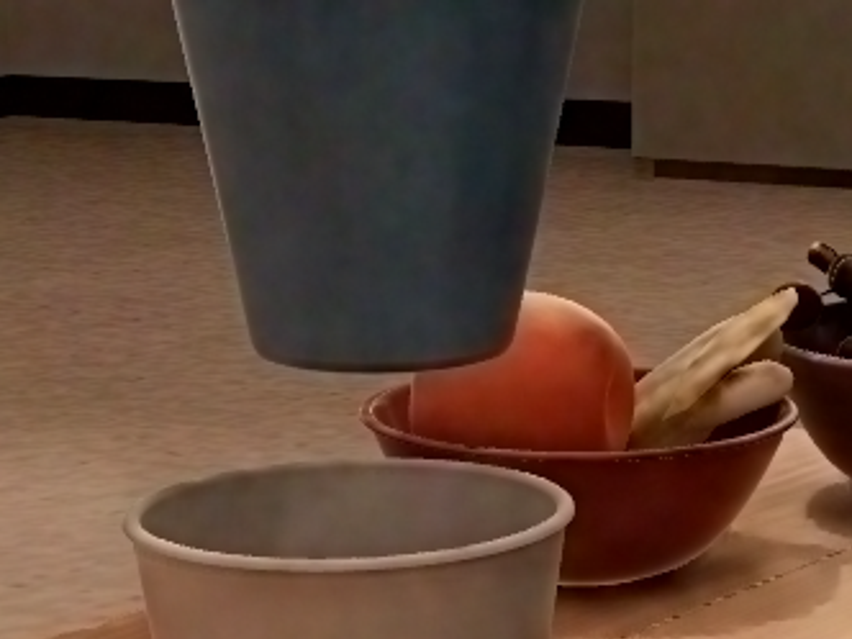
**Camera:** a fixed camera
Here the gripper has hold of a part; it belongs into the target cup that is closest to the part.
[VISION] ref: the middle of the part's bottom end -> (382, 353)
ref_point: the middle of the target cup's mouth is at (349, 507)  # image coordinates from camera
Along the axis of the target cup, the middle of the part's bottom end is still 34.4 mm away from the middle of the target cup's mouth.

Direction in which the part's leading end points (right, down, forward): [0.02, 0.96, 0.27]
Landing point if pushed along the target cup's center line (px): (385, 521)
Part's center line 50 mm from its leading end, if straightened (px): (378, 98)
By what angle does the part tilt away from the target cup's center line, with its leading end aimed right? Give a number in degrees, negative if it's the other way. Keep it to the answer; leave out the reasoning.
0
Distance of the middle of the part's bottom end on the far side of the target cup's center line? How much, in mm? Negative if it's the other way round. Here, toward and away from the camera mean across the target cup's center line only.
-12.2
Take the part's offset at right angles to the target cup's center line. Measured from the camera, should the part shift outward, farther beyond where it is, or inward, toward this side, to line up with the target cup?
Outward
